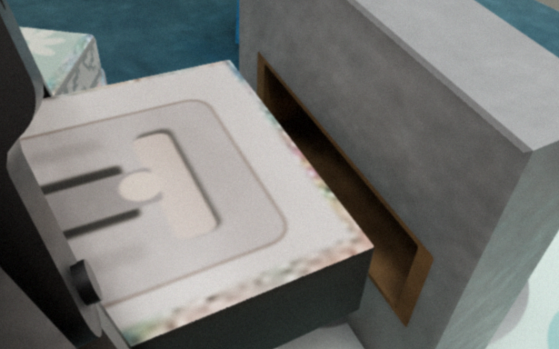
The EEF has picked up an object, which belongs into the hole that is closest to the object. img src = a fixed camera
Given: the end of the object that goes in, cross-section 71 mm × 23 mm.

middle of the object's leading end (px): (288, 171)
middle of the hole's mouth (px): (324, 175)
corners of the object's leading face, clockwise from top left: (229, 58), (376, 246), (360, 309), (232, 123)
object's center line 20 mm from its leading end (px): (211, 198)
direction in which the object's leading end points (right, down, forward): [0.84, -0.29, 0.46]
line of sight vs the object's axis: 69.2°
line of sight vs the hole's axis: 64.9°
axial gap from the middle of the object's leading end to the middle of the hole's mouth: 10.5 mm
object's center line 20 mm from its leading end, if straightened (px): (211, 197)
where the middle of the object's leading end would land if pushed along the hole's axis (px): (325, 159)
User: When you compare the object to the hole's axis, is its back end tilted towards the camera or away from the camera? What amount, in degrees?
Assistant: 0.9° away
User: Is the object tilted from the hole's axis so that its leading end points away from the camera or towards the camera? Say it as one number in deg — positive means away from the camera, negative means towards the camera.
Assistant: -0.9
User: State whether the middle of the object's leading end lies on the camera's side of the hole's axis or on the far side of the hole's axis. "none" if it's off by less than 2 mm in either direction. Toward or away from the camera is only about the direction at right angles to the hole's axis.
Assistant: camera's side
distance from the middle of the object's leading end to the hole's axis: 5.0 mm
